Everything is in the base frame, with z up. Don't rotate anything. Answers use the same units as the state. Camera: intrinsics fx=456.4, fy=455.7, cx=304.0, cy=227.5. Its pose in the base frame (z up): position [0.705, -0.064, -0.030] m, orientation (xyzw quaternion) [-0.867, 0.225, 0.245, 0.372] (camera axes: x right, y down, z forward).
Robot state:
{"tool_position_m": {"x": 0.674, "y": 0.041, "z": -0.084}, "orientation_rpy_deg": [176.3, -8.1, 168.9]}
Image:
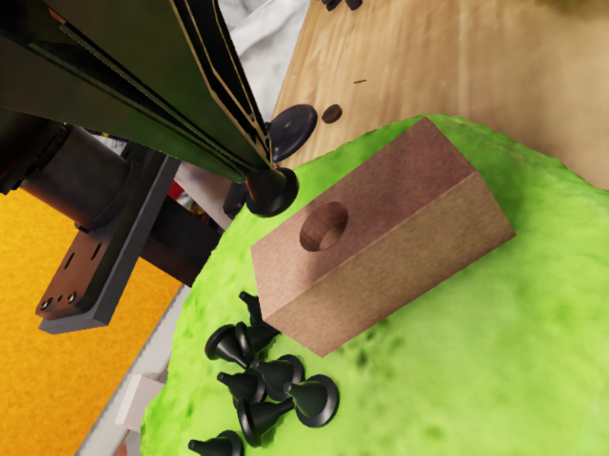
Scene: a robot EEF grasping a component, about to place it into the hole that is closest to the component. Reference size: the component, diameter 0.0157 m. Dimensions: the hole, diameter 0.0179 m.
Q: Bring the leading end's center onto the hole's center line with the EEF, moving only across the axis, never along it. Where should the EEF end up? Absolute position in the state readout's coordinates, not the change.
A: {"x": 0.676, "y": 0.044, "z": -0.084}
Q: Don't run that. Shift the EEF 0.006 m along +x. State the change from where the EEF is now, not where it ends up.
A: {"x": 0.006, "y": 0.000, "z": 0.000}
